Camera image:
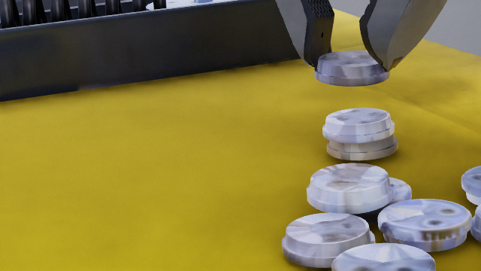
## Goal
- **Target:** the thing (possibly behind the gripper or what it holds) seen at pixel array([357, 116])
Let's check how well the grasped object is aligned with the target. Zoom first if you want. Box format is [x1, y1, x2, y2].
[270, 20, 400, 150]
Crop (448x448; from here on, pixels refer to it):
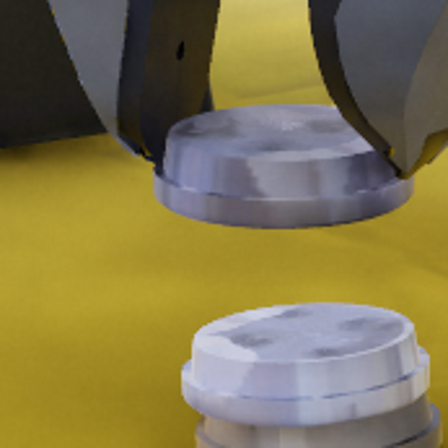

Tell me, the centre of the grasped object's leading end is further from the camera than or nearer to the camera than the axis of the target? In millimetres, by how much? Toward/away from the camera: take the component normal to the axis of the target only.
Nearer, 12 mm

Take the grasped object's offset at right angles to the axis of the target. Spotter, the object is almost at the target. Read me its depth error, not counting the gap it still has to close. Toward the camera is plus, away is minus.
+12 mm

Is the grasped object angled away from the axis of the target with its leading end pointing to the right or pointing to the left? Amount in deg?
Left, 3°

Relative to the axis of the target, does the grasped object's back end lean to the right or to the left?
Right

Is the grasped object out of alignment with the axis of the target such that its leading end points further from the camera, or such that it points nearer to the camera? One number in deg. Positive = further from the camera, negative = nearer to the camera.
2

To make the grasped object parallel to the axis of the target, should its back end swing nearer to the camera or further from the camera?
Further

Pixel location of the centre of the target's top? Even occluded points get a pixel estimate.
(303, 331)

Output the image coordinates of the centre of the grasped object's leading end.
(283, 195)

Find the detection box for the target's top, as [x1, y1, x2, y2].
[192, 301, 414, 362]

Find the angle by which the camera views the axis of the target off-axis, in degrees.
74°

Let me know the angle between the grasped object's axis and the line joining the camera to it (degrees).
75°

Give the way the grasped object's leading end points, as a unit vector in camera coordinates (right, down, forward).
[0.04, 0.95, 0.32]

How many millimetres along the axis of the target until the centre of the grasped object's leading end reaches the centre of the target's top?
18 mm

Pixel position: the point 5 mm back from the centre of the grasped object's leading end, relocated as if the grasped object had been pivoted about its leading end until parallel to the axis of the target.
(281, 146)
